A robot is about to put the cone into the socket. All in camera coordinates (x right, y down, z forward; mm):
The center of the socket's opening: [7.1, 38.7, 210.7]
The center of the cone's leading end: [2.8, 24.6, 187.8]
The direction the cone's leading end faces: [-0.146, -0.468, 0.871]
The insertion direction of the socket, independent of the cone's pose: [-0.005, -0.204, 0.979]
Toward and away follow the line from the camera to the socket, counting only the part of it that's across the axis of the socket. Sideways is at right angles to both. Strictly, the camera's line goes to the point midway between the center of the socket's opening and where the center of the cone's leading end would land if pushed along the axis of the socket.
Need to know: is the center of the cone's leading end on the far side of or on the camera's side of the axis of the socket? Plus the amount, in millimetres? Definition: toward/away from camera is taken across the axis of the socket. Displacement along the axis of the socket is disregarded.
18.8 mm to the camera's side
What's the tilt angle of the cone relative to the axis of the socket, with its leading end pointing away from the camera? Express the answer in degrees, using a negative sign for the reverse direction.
-17
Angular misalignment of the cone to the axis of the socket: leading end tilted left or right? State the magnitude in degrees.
7 degrees left
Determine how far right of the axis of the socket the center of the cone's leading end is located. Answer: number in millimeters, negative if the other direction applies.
-2.8
